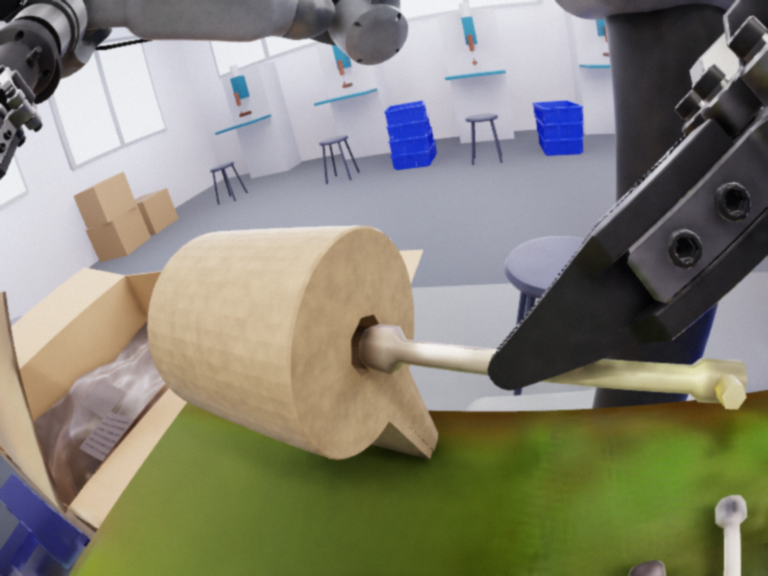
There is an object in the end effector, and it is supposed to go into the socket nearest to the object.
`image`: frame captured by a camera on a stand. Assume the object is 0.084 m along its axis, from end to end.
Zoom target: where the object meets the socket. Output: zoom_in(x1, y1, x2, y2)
zoom_in(320, 270, 520, 470)
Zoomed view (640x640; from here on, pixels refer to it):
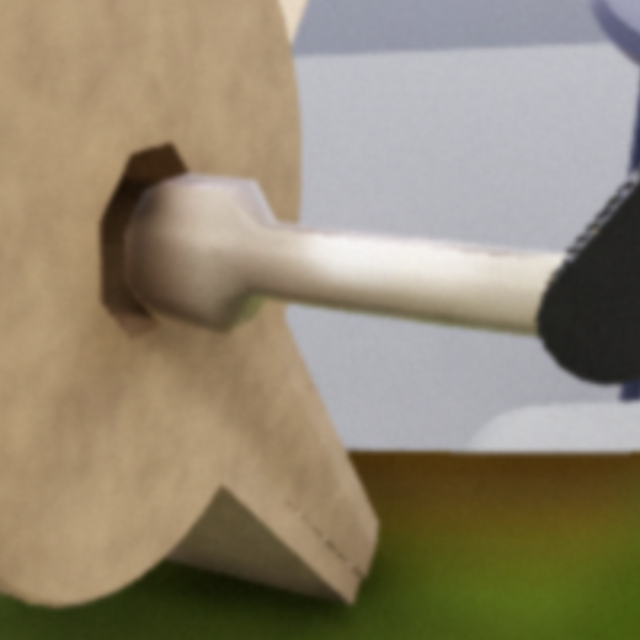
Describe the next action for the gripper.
It's lined up and straight, so push it straight in.
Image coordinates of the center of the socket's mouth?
[151, 240]
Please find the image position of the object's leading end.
[156, 244]
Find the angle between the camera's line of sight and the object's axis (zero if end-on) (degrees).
60°
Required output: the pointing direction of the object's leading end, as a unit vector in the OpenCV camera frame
[-0.87, -0.05, 0.48]
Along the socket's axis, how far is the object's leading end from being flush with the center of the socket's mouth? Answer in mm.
0.4 mm
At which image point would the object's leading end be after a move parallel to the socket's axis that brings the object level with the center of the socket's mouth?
[151, 244]
